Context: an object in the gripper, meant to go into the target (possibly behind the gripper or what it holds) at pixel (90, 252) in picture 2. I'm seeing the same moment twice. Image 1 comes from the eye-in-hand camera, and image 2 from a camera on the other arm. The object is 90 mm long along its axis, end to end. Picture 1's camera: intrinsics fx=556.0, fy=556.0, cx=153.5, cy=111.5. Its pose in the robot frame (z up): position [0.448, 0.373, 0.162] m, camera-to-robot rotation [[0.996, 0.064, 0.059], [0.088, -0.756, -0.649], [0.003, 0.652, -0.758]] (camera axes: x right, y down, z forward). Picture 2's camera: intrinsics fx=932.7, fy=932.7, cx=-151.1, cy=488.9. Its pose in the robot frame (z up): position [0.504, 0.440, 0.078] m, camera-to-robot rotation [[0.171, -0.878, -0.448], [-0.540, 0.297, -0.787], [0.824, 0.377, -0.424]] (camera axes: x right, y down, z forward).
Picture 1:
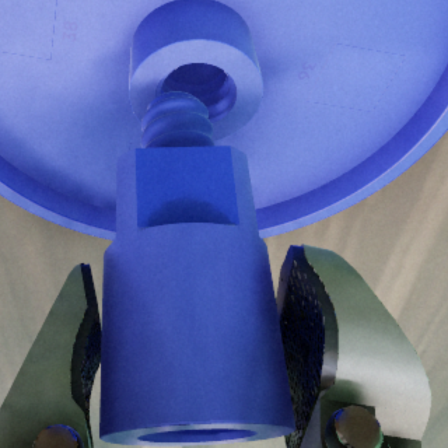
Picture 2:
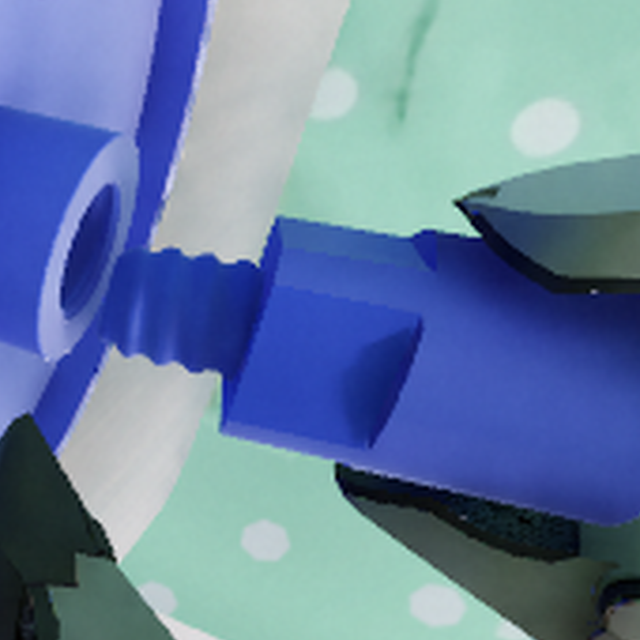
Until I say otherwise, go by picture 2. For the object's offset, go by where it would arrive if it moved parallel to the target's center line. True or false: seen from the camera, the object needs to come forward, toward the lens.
True

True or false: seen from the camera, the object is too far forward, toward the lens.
False

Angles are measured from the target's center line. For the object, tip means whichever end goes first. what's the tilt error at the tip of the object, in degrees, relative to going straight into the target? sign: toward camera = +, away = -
+13°

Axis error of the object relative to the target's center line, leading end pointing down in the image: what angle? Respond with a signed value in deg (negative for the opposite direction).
+5

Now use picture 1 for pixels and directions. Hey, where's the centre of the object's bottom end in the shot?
(174, 106)

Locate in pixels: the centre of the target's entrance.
(196, 95)

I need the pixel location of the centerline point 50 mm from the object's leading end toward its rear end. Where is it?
(185, 260)

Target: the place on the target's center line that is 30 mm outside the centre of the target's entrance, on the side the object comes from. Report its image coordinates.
(202, 162)

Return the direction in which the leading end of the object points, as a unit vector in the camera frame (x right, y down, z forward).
[-0.03, -0.81, 0.58]

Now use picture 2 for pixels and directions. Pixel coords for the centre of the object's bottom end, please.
(107, 295)

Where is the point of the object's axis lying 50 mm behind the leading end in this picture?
(386, 351)

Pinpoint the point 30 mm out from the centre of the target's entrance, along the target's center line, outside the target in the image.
(247, 297)

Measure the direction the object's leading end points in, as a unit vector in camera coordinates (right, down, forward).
[-0.93, -0.25, 0.25]

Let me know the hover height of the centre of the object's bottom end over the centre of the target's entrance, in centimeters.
0.54 cm

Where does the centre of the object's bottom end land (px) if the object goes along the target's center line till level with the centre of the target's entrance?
(81, 287)

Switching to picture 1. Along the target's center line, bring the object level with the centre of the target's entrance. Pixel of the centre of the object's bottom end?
(174, 96)
